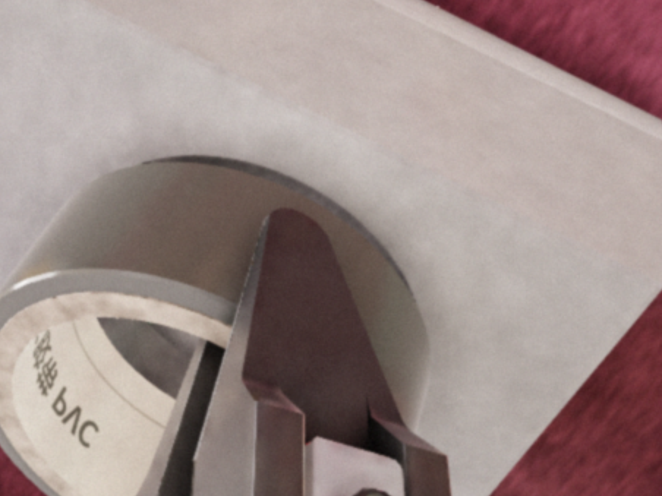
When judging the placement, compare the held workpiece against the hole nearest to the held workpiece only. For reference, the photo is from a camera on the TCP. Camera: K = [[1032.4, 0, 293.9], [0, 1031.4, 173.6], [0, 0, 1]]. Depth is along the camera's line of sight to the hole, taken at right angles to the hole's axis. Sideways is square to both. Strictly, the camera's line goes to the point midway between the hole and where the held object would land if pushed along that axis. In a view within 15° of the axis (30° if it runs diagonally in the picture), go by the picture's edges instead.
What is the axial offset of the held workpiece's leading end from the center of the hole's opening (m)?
0.0102
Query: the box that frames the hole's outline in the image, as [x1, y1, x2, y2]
[66, 155, 422, 451]
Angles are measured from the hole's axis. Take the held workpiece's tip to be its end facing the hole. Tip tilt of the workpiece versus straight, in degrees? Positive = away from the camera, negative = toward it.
-3.5°
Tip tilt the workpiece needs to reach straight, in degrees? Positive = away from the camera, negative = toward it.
+3.5°
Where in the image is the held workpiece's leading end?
(230, 324)
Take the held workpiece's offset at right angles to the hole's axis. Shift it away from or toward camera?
Away
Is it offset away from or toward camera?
Toward
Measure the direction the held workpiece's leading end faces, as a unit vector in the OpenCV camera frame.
[0.29, -0.59, 0.75]
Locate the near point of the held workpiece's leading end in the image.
(302, 190)
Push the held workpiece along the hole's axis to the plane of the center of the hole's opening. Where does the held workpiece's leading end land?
(254, 280)
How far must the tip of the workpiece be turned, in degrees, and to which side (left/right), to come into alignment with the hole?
1.6 degrees, right
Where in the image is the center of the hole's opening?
(237, 316)
